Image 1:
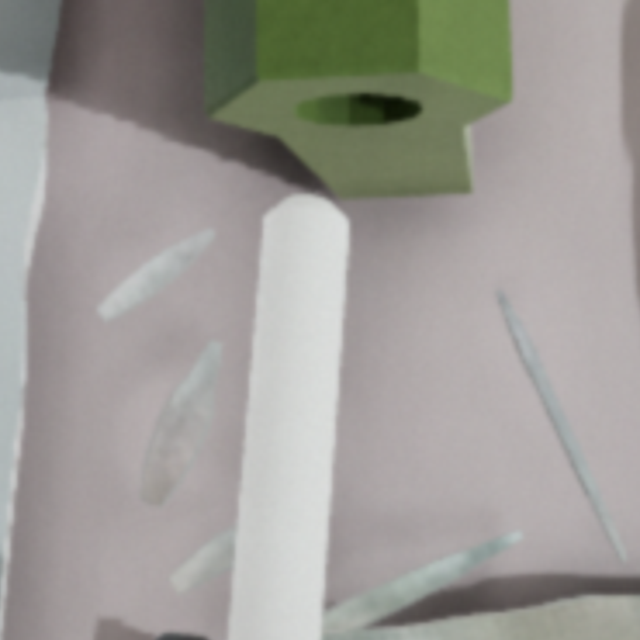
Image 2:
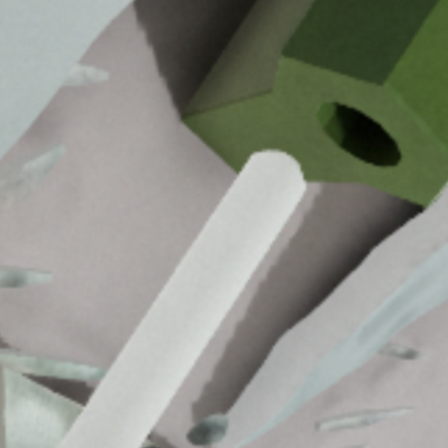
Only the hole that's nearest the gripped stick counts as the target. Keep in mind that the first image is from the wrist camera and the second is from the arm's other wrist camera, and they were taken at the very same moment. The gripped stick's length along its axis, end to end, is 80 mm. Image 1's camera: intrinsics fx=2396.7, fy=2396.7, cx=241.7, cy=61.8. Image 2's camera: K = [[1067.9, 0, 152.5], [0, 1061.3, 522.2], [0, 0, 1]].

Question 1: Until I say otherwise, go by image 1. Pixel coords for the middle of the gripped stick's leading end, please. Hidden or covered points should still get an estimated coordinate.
(308, 203)
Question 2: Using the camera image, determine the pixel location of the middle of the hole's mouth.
(357, 110)
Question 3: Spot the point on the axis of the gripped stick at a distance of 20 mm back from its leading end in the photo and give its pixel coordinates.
(289, 442)
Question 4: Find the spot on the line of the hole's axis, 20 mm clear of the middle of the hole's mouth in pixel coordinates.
(362, 354)
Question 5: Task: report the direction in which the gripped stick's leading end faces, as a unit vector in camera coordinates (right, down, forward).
[0.08, -0.91, 0.40]
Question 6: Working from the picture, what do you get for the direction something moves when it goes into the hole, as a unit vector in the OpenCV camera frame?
[-0.01, -0.96, 0.26]
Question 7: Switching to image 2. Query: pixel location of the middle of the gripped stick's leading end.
(285, 164)
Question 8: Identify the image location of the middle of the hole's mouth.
(358, 135)
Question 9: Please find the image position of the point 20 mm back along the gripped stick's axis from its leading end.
(188, 311)
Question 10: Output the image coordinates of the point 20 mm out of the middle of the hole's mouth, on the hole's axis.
(256, 288)
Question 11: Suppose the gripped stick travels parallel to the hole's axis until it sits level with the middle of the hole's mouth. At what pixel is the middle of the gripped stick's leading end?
(321, 109)
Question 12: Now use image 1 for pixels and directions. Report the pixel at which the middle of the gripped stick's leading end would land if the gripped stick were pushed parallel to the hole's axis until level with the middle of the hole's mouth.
(307, 118)
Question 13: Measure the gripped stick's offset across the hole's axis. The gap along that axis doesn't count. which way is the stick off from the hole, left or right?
left
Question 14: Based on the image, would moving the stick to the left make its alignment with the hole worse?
Yes
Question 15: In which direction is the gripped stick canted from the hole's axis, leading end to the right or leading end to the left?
Right
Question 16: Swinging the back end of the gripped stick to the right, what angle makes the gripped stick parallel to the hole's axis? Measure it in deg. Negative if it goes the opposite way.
5
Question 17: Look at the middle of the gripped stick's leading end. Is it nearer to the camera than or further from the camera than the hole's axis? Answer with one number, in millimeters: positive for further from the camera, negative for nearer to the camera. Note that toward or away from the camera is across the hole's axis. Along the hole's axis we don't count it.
3
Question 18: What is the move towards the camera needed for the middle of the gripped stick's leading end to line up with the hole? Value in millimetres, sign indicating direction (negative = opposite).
3
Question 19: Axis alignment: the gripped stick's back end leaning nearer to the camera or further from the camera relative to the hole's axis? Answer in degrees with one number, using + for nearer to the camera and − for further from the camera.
8
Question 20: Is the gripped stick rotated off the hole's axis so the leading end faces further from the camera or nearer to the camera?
Further
